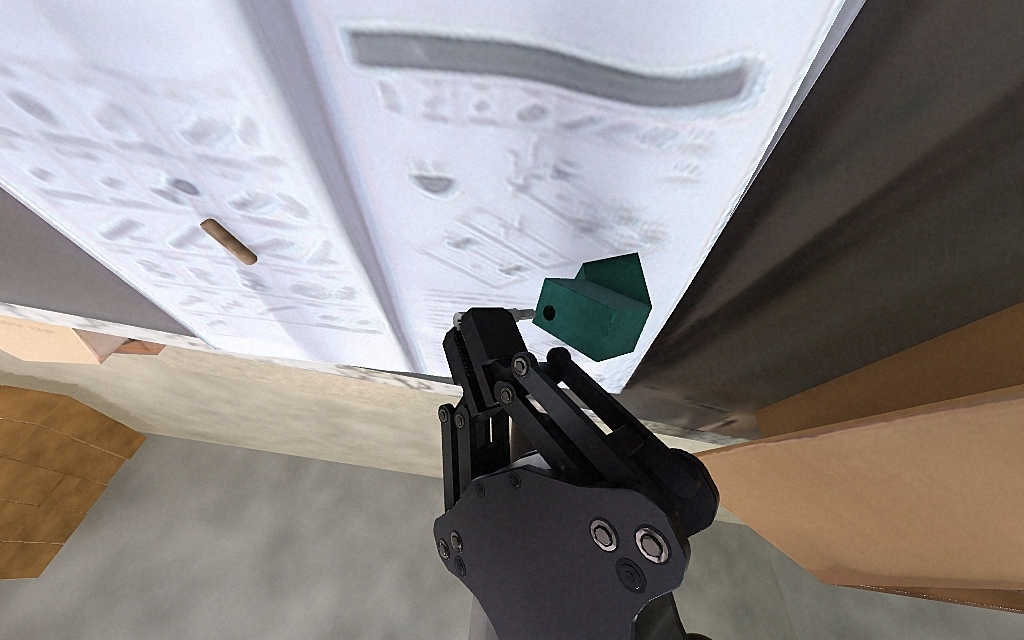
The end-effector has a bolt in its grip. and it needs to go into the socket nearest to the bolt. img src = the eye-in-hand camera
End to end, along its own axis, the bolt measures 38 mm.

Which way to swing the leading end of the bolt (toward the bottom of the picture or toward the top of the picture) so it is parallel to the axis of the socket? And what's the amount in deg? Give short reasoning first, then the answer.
Leading end at (531, 313)
10 mm back along its center line: (515, 315)
If it were straight, that would be at (514, 315)
The difference has a component of 0.4 px toward the bottom of the picture
At about 2.48 px/mm, that's 0.4 / 2.48 = 0.2 mm
Its back end leans asin(0.2 / 10) = 1° that way, so its leading end points toward the top of the picture
Answer: down, 1°

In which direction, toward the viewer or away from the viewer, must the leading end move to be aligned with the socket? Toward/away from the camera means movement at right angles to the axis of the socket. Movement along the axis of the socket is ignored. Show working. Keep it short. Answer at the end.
Leading end at (531, 313), socket at (549, 312)
Gap along the axis ≈ 17.4 mm
Pushed straight in, it lands at (557, 311)
Its miss has a component of 8.4 px toward the viewer
Scale that way ≈ 1.66 px/mm
Offset = 8.4 / 1.66 = 5.1 mm
Answer: away
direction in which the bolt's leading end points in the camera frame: [0.70, -0.08, 0.71]
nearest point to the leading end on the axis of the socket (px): (523, 314)
